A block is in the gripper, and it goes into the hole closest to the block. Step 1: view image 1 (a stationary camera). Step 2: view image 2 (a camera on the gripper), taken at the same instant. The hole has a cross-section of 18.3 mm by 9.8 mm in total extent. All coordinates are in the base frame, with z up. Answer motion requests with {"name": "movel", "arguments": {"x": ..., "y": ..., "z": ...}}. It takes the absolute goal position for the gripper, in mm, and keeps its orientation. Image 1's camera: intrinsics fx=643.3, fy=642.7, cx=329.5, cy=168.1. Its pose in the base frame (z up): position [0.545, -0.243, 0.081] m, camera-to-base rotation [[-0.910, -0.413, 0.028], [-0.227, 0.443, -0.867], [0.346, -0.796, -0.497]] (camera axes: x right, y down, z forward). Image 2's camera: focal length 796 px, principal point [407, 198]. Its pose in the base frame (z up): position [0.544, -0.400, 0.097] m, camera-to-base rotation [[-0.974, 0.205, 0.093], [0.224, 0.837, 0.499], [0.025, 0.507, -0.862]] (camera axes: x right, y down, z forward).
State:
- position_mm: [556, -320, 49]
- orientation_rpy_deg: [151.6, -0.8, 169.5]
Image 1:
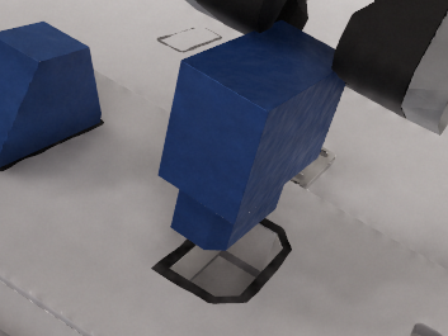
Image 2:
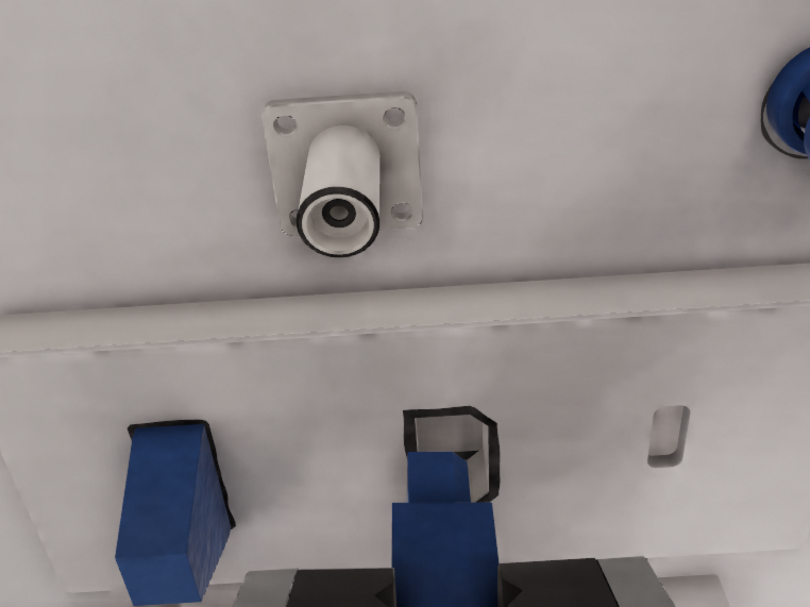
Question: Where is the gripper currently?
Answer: [556, -320, 49]
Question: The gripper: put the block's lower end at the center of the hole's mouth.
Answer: {"name": "movel", "arguments": {"x": 553, "y": -319, "z": 44}}
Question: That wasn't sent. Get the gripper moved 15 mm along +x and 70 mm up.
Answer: {"name": "movel", "arguments": {"x": 571, "y": -320, "z": 119}}
